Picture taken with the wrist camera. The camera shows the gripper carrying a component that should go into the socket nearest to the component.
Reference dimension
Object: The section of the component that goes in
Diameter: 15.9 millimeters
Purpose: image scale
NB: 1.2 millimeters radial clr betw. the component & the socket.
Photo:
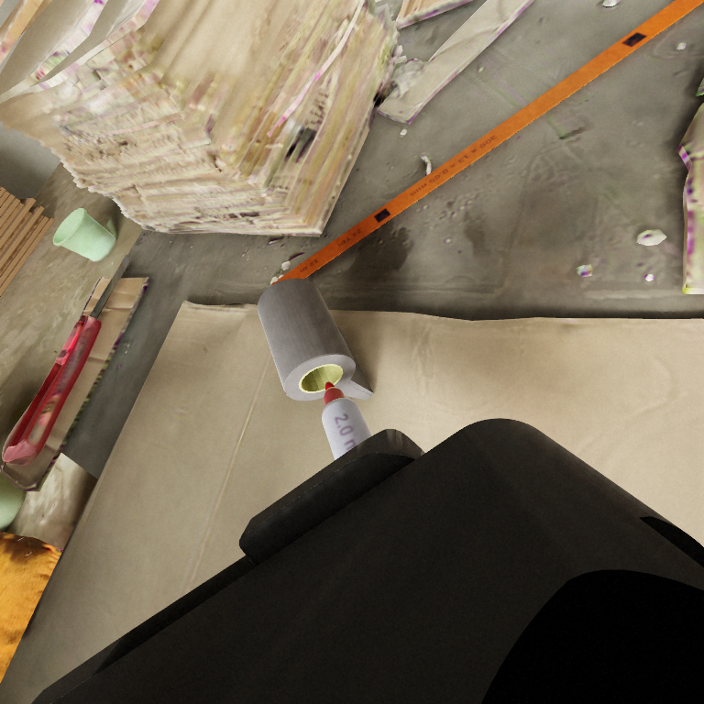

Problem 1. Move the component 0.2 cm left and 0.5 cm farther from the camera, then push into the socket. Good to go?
Not yet. That move goes the wrong way. Tilt the component's rear end 15° farther from the camera, pivoting on its leading end. Move the component 0.2 cm left and 0.5 cm closer to the camera. Then guide it straight in.
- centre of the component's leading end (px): (327, 383)
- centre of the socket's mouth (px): (321, 379)
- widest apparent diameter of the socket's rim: 42 px
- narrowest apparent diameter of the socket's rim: 22 px
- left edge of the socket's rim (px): (301, 387)
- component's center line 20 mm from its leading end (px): (340, 415)
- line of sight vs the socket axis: 59°
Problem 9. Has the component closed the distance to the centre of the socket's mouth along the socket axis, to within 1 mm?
yes
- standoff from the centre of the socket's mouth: 0.0 cm
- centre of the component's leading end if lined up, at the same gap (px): (321, 379)
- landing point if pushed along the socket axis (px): (327, 382)
